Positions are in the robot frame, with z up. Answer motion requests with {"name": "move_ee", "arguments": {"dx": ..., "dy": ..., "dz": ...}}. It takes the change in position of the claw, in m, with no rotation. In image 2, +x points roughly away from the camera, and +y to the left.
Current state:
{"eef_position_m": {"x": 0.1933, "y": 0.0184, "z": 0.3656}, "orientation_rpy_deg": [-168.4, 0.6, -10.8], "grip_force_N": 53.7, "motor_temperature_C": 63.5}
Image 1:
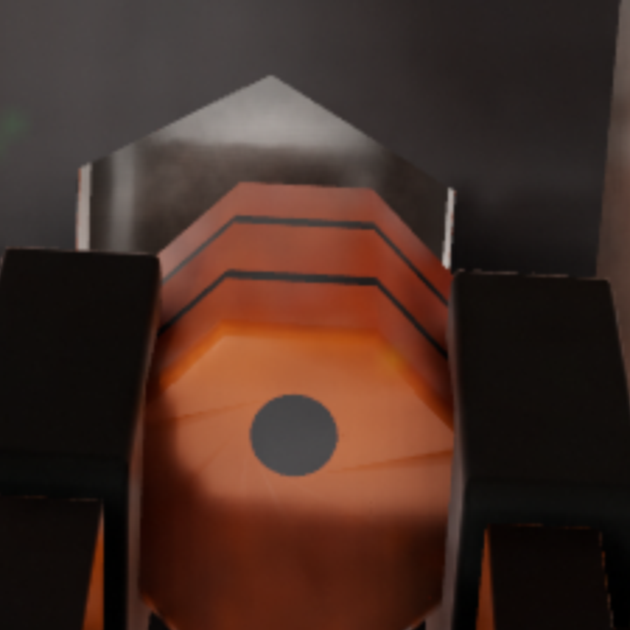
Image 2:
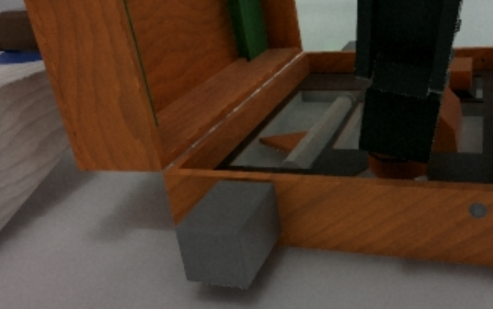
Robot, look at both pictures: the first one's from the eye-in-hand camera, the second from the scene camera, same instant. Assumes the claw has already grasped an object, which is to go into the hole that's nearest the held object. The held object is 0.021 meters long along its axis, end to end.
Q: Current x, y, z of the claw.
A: {"x": 0.1933, "y": 0.0184, "z": 0.3656}

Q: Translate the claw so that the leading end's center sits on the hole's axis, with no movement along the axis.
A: {"name": "move_ee", "arguments": {"dx": -0.0015, "dy": 0.0023, "dz": 0.0000}}

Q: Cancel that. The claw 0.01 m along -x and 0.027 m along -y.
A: {"name": "move_ee", "arguments": {"dx": -0.0100, "dy": -0.0270, "dz": 0.0000}}
